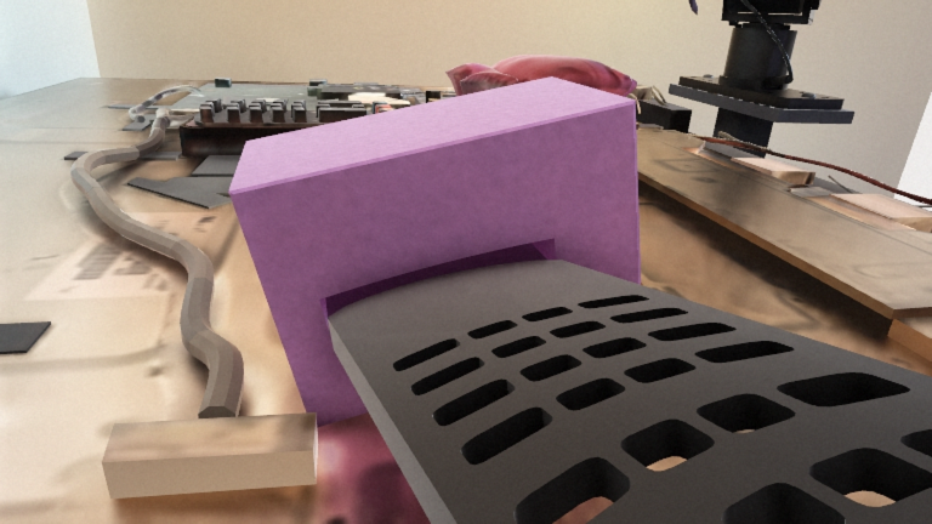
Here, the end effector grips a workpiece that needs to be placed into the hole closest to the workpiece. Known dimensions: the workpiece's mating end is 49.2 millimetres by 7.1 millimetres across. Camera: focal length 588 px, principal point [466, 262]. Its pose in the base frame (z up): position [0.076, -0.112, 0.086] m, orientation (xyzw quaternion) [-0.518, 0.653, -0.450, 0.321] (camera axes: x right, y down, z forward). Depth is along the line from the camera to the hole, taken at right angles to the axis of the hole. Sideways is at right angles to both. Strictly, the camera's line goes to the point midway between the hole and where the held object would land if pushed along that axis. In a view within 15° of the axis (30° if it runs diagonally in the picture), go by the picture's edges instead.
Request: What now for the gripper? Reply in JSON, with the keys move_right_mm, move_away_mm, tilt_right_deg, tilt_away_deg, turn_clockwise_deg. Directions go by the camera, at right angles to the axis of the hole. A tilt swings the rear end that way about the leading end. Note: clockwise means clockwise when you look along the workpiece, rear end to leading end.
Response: {"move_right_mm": 1.4, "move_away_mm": -0.6, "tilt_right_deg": -12, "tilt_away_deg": 8, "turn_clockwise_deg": -5}

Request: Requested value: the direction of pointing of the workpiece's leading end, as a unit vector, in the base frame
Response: [0.97, 0.12, -0.22]

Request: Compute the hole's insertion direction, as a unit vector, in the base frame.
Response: [1.00, 0.00, 0.00]

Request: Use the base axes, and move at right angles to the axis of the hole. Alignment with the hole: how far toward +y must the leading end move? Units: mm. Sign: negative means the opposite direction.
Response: -0.9

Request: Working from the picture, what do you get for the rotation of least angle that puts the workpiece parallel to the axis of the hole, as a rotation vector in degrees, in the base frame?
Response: [0, -13, -7]

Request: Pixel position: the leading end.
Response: [441, 292]

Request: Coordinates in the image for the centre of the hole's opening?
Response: [443, 281]

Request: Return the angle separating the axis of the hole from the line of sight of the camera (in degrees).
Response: 28°

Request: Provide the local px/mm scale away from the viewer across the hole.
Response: 4.2

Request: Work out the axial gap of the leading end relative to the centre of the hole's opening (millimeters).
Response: 2.3 mm

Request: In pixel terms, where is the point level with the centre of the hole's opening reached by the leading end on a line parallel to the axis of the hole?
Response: [439, 287]

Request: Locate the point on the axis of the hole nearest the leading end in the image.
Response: [446, 286]
